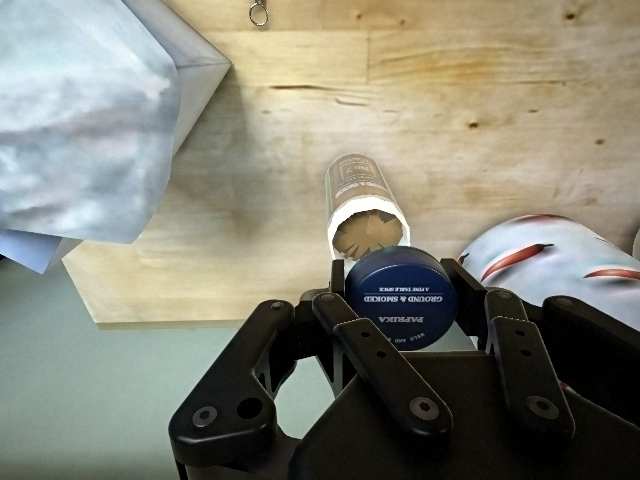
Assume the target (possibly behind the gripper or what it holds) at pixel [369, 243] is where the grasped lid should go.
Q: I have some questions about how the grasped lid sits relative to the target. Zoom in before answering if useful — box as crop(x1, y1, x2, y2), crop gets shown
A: crop(260, 150, 490, 380)
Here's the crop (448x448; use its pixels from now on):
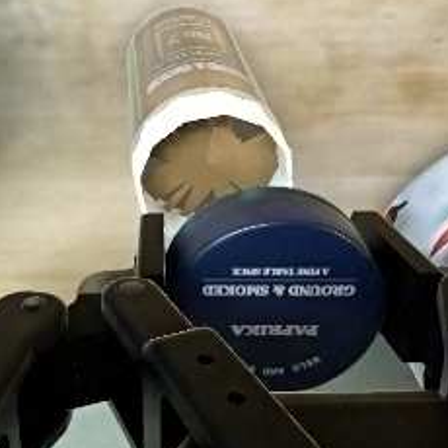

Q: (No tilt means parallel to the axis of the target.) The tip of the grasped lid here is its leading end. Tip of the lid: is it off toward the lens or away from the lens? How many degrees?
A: Away from the lens, 7°

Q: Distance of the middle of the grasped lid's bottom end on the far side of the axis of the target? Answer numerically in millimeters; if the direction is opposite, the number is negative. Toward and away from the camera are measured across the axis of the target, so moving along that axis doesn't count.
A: +13

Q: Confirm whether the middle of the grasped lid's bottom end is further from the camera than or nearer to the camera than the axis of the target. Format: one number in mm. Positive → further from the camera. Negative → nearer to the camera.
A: +13

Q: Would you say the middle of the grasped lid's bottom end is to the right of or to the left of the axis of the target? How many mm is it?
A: Right, 5 mm
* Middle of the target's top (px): (214, 182)
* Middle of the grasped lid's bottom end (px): (262, 276)
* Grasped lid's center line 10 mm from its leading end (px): (270, 300)
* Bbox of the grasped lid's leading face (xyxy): [162, 186, 366, 355]
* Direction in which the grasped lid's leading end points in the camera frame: [0.03, -0.42, 0.91]
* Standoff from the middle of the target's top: 29 mm
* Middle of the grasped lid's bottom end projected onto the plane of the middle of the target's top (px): (241, 212)
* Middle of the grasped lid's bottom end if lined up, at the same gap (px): (231, 243)
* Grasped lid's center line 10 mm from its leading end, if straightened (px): (272, 303)
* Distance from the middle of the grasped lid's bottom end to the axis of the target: 14 mm
